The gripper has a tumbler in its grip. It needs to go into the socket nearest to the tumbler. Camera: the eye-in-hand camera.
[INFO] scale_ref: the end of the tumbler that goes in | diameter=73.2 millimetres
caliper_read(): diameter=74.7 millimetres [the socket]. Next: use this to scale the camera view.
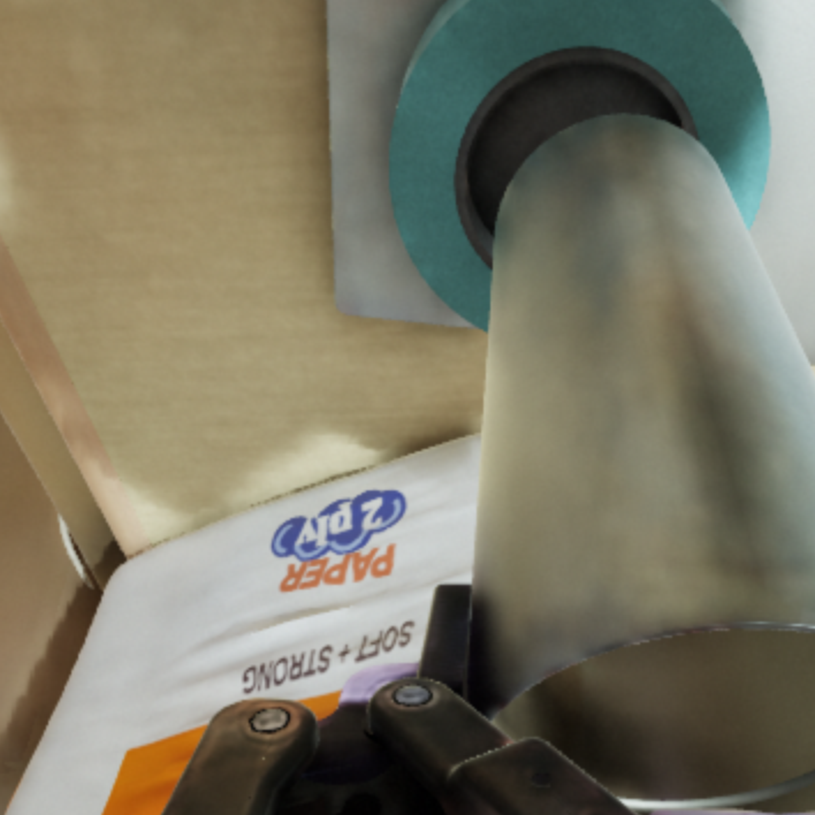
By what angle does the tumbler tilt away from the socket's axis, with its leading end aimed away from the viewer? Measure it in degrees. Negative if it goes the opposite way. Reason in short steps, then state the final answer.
If it were straight, the tumbler would be seen about 27° from end-on
It's seen about 26° from end-on
Its rear end leans 27 - 26 = 1° toward the viewer, so its leading end points away from the viewer
Answer: 1

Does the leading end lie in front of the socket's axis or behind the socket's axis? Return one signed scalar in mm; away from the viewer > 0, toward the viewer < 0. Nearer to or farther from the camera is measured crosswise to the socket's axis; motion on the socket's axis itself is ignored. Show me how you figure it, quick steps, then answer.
Leading end at (610, 238), socket at (576, 186)
Gap along the axis ≈ 29.5 mm
Pushed straight in, it lands at (603, 196)
Its miss has a component of 15.5 px away from the viewer
Scale that way ≈ 3.0 px/mm
Offset = 15.5 / 3.0 = 5.2 mm
Answer: 5.2

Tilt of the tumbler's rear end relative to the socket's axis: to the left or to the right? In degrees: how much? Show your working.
Leading end at (610, 238)
50 mm back along its center line: (625, 323)
If it were straight, that would be at (624, 324)
The difference has a component of 0.9 px to the right
At about 3.74 px/mm, that's 0.9 / 3.74 = 0.2 mm
Its rear end leans asin(0.2 / 50) = 0° that way
Answer: 0°
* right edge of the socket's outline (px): (690, 160)
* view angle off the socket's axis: 23°
